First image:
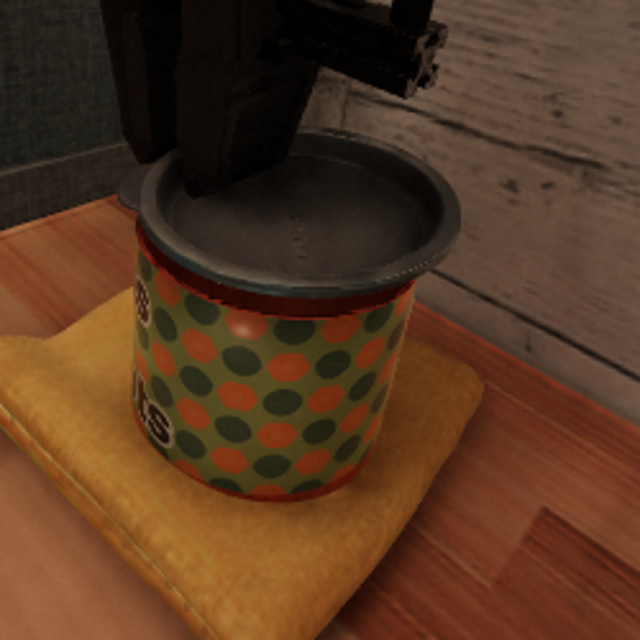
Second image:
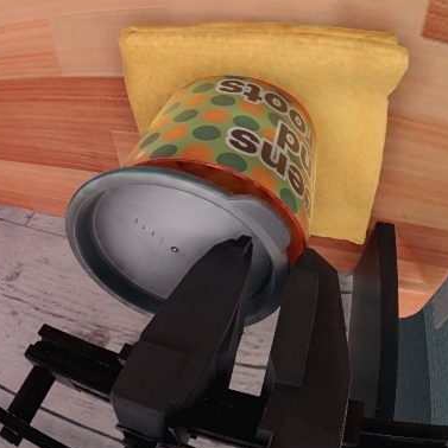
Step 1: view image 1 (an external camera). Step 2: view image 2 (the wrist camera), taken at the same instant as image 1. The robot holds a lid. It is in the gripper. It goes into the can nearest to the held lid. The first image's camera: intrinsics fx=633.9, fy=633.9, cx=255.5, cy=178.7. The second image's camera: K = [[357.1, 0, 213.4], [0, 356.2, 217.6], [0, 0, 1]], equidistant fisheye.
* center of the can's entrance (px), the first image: (280, 226)
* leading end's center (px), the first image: (296, 216)
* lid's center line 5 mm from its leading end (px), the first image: (297, 195)
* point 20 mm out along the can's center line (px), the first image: (291, 144)
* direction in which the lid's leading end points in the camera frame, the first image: [-0.03, 0.88, 0.48]
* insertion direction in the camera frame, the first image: [-0.10, 0.89, 0.44]
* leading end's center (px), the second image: (176, 251)
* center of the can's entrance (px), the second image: (200, 243)
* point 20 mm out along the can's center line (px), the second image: (179, 299)
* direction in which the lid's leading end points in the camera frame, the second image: [0.23, -0.67, 0.71]
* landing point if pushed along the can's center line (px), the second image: (183, 236)
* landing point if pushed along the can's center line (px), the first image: (292, 238)

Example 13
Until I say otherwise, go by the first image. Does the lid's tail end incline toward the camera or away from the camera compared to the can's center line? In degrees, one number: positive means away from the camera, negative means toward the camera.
-3

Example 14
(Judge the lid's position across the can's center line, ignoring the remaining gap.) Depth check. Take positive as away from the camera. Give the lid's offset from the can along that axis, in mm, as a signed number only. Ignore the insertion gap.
-4.4

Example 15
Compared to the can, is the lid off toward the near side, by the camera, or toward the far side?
Toward the near side, 4.4 mm.

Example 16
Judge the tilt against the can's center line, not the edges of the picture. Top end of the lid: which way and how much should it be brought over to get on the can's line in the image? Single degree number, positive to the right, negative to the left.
4°

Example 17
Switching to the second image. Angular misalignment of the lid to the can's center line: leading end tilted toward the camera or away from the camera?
away

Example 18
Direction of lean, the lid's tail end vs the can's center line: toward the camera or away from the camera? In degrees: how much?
toward, 5 deg
